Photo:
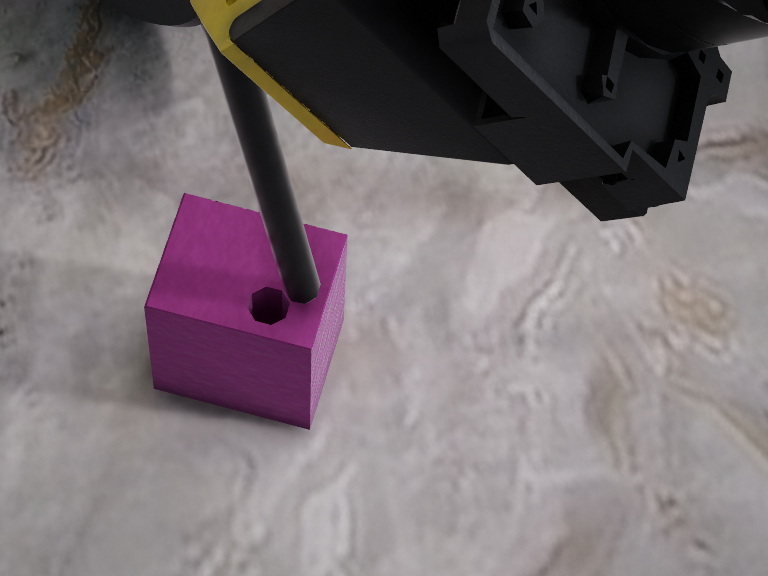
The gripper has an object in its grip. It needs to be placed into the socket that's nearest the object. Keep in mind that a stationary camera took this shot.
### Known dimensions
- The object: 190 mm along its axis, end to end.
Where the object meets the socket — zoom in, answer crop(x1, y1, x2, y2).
crop(220, 200, 400, 380)
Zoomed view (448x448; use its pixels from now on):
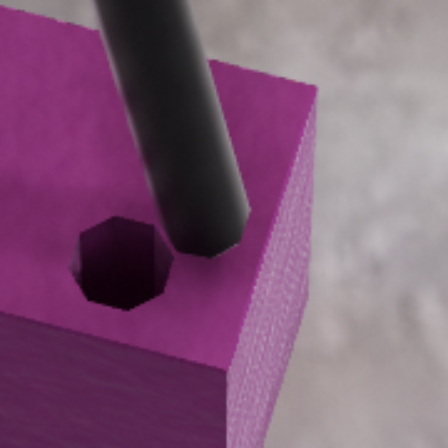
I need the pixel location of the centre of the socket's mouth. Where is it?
x=121, y=263
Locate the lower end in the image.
x=208, y=227
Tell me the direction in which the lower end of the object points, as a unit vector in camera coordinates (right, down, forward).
[0.11, 0.46, 0.88]
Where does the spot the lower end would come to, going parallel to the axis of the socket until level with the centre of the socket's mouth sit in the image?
x=207, y=241
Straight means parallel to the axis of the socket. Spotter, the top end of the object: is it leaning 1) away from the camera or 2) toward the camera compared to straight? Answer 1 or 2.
1
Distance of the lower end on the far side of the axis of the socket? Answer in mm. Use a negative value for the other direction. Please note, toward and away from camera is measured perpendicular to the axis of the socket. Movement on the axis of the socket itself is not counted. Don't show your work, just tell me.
2.2
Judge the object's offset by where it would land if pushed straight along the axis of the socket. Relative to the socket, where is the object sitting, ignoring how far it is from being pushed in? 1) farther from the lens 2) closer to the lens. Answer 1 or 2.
1
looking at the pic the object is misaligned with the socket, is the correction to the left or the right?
to the left
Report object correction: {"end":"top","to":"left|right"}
{"end":"top","to":"right"}
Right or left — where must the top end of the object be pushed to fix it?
It must be pushed to the right.
